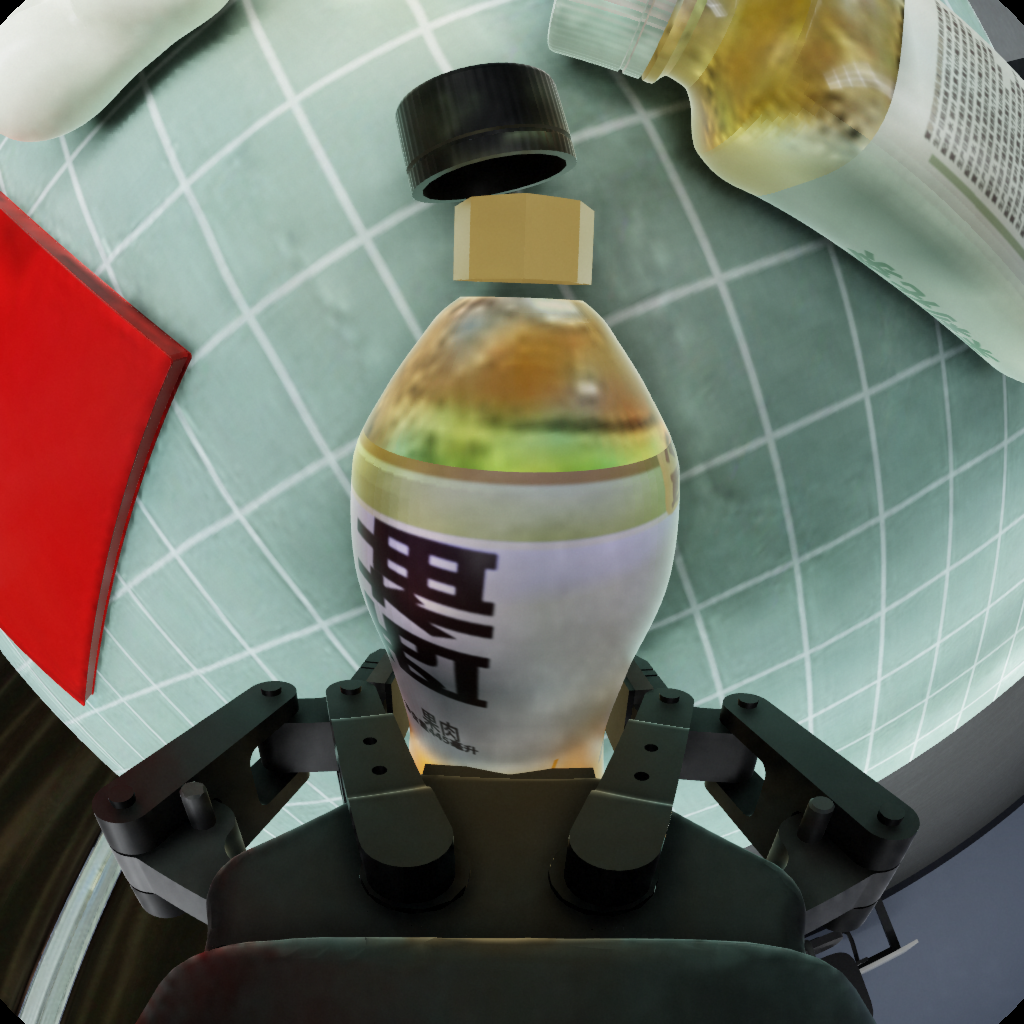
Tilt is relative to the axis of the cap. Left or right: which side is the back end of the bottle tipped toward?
Left
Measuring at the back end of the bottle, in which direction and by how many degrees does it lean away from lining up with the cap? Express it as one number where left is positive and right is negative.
+14°
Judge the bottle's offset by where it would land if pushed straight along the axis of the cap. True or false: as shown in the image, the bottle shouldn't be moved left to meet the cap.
False
